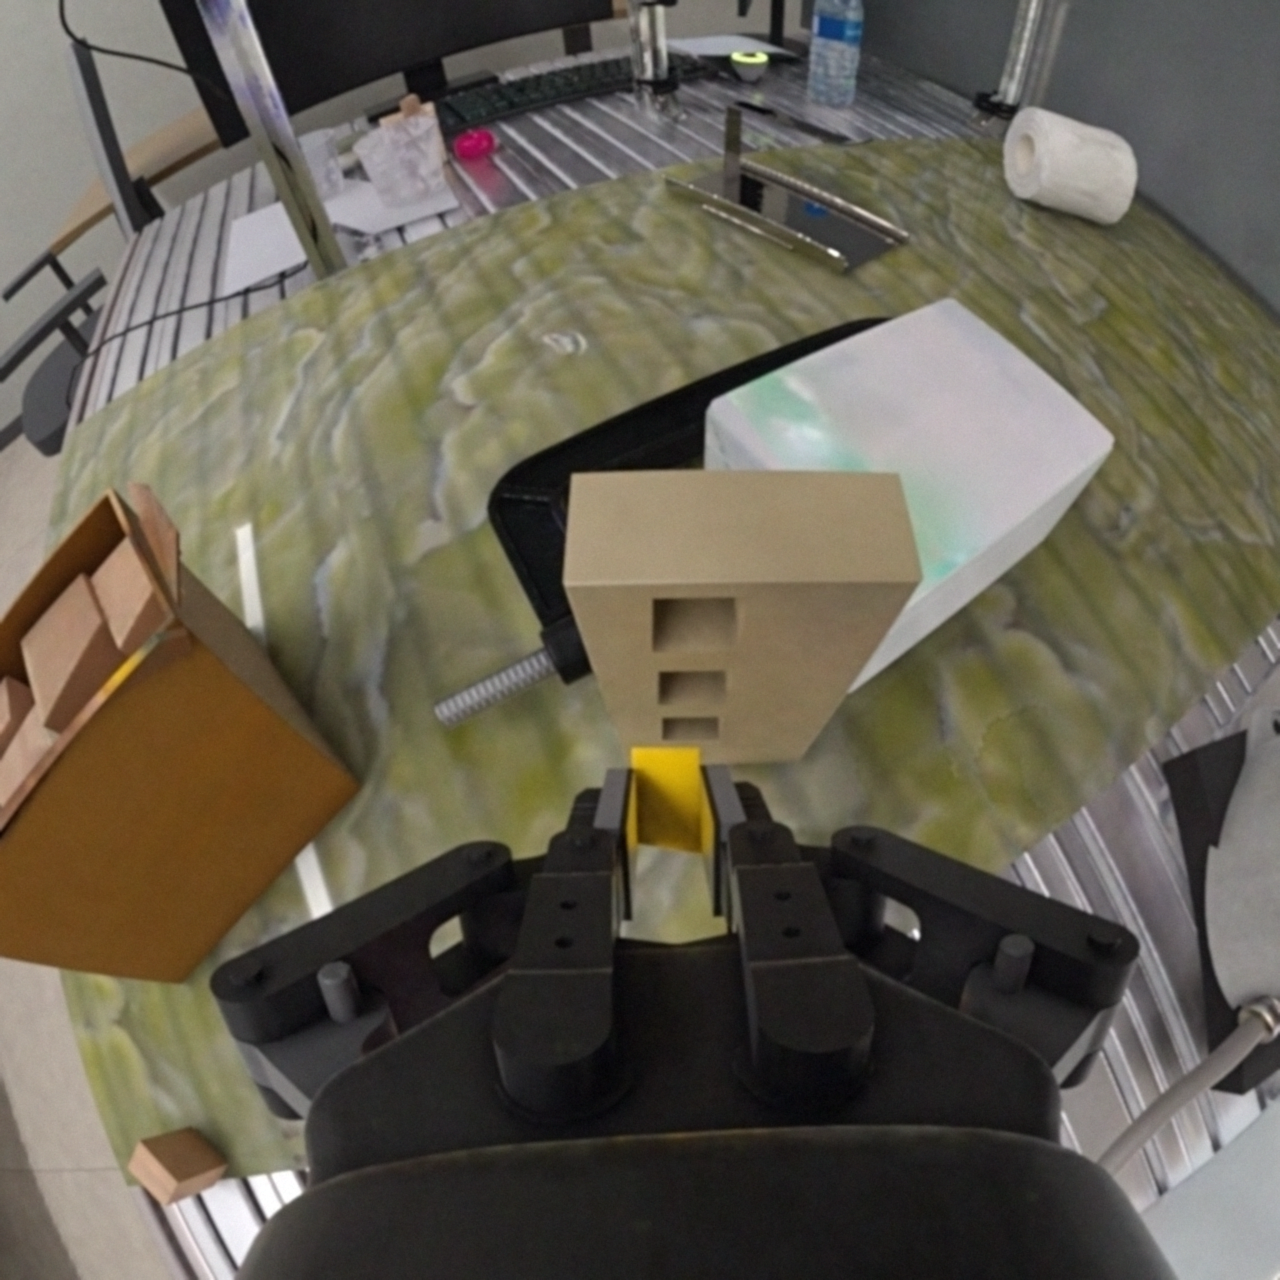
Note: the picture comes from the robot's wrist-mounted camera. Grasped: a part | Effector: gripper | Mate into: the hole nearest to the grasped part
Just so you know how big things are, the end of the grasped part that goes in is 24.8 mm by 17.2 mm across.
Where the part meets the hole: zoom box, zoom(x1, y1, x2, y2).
zoom(500, 580, 840, 920)
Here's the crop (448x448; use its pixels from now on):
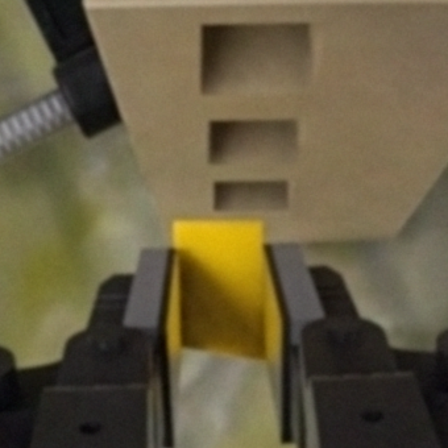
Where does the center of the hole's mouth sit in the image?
[254, 143]
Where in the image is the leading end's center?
[219, 228]
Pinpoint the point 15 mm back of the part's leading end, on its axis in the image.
[219, 302]
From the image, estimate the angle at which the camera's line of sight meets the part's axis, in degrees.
82
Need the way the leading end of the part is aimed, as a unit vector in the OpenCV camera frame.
[0.01, -0.95, 0.30]
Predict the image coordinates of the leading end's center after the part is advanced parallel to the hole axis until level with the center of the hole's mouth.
[218, 135]
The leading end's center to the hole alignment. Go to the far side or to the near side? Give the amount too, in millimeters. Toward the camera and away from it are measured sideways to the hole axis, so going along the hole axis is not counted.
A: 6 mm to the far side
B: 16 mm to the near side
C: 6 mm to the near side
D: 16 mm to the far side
A
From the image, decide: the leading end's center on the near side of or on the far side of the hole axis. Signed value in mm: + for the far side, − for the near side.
-6
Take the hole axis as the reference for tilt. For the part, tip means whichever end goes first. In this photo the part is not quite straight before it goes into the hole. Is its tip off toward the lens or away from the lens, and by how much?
Toward the lens, 6°
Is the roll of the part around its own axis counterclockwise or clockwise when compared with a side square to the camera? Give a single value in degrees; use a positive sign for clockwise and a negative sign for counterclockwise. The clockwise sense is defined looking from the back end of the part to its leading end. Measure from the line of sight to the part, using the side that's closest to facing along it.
-1
